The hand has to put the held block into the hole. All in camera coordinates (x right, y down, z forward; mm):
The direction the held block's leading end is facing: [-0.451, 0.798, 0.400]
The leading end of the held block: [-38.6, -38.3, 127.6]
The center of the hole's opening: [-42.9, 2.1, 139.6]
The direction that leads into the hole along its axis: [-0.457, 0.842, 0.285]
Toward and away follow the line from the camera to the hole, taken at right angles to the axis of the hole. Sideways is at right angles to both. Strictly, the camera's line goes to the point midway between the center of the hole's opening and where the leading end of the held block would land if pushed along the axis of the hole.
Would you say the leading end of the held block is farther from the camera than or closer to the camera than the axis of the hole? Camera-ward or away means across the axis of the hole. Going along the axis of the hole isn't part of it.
Farther
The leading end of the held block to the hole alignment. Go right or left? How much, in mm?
Right, 15 mm
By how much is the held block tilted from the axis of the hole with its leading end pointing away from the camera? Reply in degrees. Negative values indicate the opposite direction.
7
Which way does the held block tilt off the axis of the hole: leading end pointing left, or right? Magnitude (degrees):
Right, 1°
